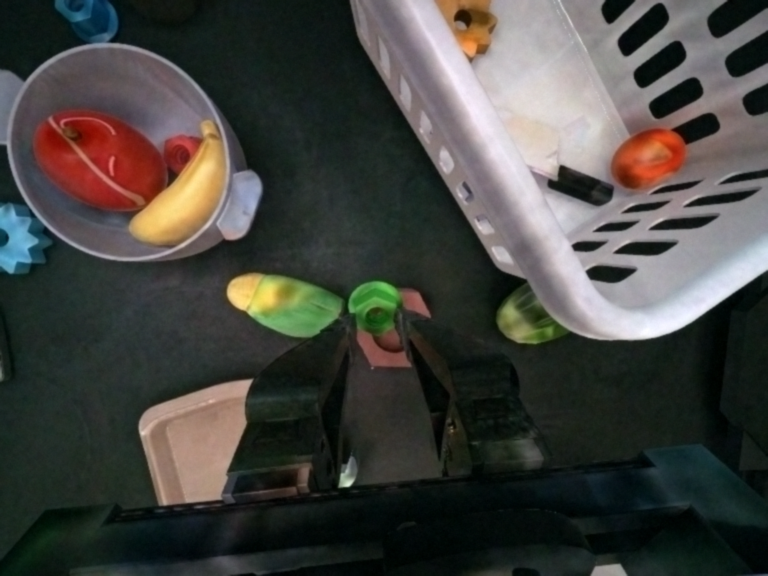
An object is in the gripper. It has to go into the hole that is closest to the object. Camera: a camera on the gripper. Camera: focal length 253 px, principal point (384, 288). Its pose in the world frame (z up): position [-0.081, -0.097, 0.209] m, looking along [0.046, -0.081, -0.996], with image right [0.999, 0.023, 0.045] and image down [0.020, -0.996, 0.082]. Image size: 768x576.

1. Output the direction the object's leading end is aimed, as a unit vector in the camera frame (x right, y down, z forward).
[-0.07, -0.44, 0.90]

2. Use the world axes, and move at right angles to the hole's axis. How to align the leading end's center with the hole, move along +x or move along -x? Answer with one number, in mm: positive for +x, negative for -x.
14.6

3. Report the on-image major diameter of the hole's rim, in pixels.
48

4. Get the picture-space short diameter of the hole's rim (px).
46

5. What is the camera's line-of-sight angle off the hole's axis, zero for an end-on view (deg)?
14.9

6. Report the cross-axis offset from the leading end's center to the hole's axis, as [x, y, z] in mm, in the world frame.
[14.6, -20.8, 0.0]

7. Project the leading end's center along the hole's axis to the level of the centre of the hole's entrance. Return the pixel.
(375, 300)

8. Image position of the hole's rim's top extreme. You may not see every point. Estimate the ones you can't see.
(395, 306)

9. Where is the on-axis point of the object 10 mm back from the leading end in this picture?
(376, 314)

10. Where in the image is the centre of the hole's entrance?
(395, 329)

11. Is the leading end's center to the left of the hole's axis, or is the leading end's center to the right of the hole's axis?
left

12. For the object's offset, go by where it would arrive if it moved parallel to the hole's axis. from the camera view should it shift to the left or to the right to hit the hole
to the right

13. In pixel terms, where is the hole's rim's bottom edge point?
(395, 352)

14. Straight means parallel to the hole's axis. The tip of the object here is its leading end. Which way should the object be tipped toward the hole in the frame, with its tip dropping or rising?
dropping

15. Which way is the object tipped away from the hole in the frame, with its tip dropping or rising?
rising

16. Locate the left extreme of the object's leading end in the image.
(348, 306)

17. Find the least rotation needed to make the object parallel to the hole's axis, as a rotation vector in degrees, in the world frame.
[-21, -2, 0]

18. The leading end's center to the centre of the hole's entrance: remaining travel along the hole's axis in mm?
Hard to tell when looking along the axis: about 17 to 37 mm. A look from the side would help.

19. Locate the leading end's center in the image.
(375, 305)

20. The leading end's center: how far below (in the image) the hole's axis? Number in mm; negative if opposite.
-21.1
